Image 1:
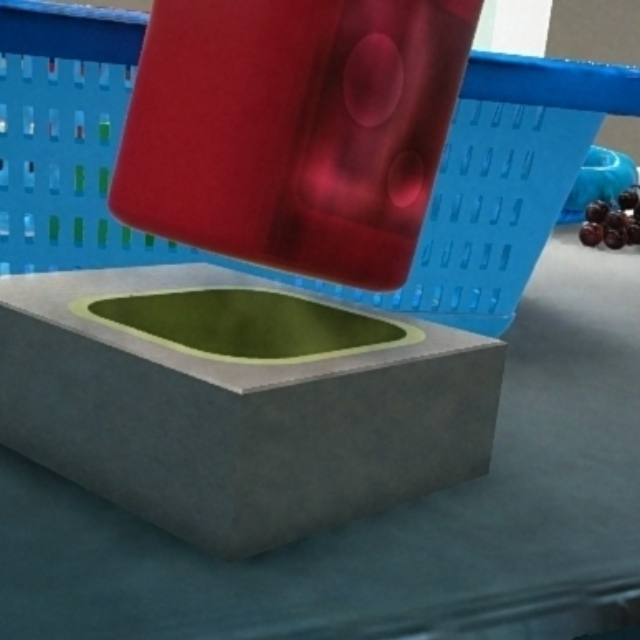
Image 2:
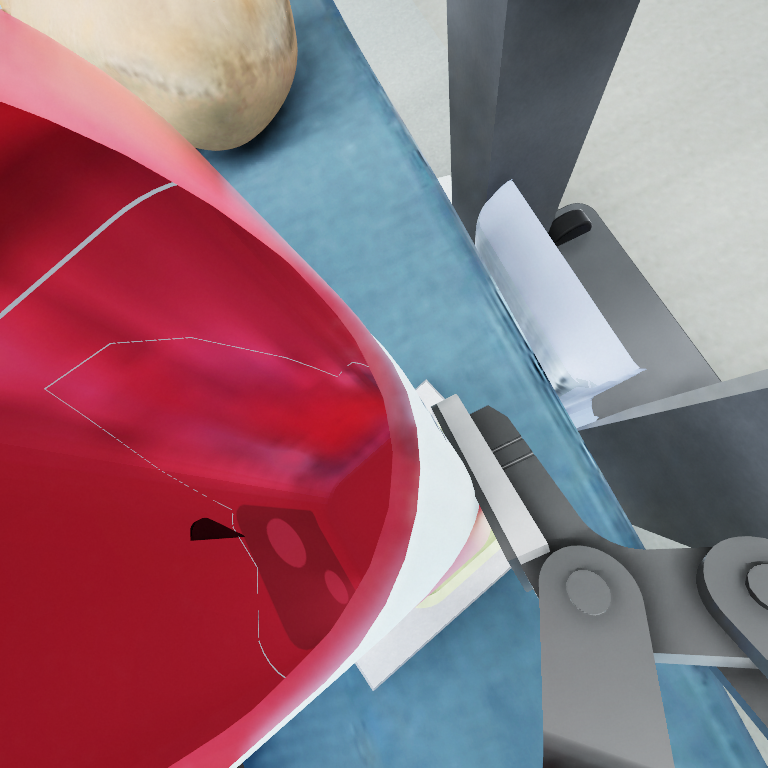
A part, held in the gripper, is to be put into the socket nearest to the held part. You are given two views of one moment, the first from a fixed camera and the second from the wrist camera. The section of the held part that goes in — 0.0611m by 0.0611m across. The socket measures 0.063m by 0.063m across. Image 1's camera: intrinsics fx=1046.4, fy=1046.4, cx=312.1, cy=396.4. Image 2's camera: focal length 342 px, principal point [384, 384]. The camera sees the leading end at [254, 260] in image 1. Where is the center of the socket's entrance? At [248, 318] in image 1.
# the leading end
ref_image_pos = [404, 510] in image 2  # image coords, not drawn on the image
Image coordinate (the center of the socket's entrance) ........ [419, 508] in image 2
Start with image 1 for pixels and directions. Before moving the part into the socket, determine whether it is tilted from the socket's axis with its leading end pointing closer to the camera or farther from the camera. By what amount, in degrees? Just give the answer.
7 deg closer

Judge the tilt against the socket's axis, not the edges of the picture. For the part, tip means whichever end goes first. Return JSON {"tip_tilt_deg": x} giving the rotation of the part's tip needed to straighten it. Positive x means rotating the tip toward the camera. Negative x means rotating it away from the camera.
{"tip_tilt_deg": -7}

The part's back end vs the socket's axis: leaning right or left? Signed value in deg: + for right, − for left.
+10

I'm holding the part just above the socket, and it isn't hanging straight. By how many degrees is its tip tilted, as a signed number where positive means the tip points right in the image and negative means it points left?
-10°

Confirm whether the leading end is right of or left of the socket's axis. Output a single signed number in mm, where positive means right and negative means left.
+0.3

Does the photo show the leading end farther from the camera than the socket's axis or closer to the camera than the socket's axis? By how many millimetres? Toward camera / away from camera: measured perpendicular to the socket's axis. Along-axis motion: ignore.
5.0 mm farther

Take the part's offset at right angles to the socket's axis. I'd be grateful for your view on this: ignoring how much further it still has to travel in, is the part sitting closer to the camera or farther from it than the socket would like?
farther
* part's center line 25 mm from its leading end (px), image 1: [280, 156]
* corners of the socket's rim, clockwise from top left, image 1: [59, 302], [253, 285], [434, 334], [242, 366]
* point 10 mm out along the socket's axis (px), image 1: [252, 277]
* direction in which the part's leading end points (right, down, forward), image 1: [-0.25, 0.96, 0.14]
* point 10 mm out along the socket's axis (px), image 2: [416, 511]
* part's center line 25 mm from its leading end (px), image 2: [386, 508]
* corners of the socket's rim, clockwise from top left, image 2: [330, 498], [423, 414], [519, 519], [414, 613]
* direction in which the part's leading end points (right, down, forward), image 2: [0.31, 0.37, 0.88]
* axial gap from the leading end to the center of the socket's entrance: 13.3 mm
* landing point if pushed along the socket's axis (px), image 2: [408, 506]
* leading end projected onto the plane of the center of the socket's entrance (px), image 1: [250, 314]

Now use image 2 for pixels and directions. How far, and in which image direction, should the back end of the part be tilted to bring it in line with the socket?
6° to the right

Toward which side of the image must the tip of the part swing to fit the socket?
Left
